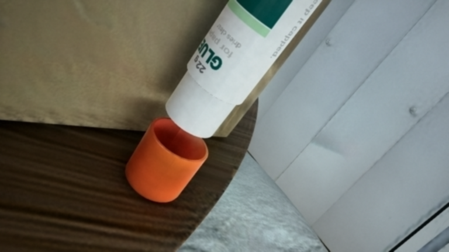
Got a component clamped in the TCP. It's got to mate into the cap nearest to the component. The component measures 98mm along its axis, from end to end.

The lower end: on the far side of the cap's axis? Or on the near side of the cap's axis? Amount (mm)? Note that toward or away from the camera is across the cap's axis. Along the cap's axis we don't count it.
Far side, 8.2 mm
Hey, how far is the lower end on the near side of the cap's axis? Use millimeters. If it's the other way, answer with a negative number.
-8.2
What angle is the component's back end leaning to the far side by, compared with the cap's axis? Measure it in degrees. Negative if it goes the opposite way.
0
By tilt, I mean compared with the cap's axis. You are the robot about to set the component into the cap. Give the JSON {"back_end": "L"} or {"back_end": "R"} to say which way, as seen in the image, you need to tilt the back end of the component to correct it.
{"back_end": "L"}
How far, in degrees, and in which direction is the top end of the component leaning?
2° to the right
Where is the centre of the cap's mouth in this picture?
(180, 138)
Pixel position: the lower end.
(190, 118)
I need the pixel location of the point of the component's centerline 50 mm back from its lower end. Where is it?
(262, 17)
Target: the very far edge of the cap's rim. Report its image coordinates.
(188, 127)
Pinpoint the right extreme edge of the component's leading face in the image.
(213, 134)
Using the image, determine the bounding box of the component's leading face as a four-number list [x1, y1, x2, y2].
[165, 99, 213, 137]
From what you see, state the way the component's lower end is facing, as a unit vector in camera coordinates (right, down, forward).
[-0.56, 0.72, 0.42]
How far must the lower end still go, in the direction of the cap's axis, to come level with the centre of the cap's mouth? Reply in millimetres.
6.1 mm
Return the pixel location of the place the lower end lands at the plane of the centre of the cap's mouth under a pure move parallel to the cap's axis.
(183, 128)
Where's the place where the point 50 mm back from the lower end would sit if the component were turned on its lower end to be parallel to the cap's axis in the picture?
(259, 14)
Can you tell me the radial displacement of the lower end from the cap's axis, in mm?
8.3 mm
